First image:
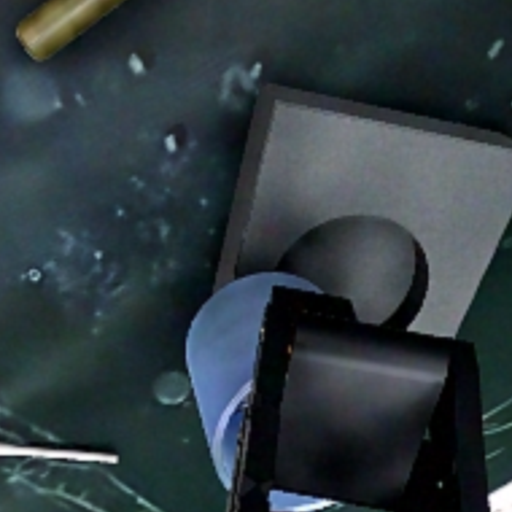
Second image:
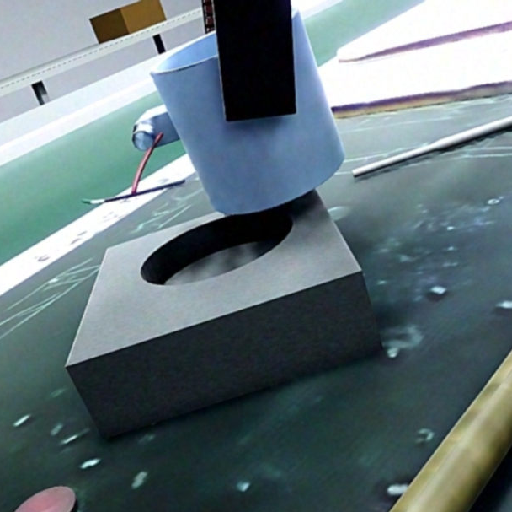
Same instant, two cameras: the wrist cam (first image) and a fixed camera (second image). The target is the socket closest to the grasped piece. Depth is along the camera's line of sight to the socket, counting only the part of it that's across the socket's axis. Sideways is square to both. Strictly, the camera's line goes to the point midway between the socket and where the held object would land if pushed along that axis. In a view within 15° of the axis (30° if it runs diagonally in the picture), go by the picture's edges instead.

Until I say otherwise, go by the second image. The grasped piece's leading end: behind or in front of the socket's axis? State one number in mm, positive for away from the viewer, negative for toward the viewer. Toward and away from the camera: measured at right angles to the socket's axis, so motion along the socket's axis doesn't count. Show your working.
The second image: leading end at (277, 177), socket at (215, 245)
The first image: leading end at (263, 344), socket at (348, 293)
Let g be the gap along the axis, d the offset away from the second image's camera, and s the offset to the right in the second image
s ≈ 30.5 mm
In the second image it looks 16.3 mm out along the axis: 0.94 g + 0.33 d - 0.02 s = 16.3
In the first image it looks -34.8 mm across the axis (right is positive): -0.67 d - 0.75 s = -34.8
Solving: g = 11.7 mm, d = 17.8 mm
Final answer: +17.8
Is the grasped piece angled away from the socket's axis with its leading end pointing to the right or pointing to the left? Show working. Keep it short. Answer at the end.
Leading end at (277, 177)
20 mm back along its center line: (258, 130)
If it were straight, that would be at (261, 128)
The difference has a component of 3.7 px to the left
At about 2.64 px/mm, that's 3.7 / 2.64 = 1.4 mm
Its rear end leans asin(1.4 / 20) = 4° that way, so its leading end points to the right
Final answer: right
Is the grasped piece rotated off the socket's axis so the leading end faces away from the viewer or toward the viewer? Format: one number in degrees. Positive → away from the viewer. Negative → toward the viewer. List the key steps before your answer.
If it were straight, the grasped piece would be seen about 74° from end-on
It's seen about 70° from end-on
Its rear end leans 74 - 70 = 4° toward the viewer, so its leading end points away from the viewer
Final answer: +4
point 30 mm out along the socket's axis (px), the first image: (373, 336)
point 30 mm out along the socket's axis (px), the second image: (188, 170)
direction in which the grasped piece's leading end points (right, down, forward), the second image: [0.36, 0.80, 0.49]
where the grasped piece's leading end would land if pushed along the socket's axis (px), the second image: (285, 205)
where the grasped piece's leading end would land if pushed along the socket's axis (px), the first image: (258, 327)
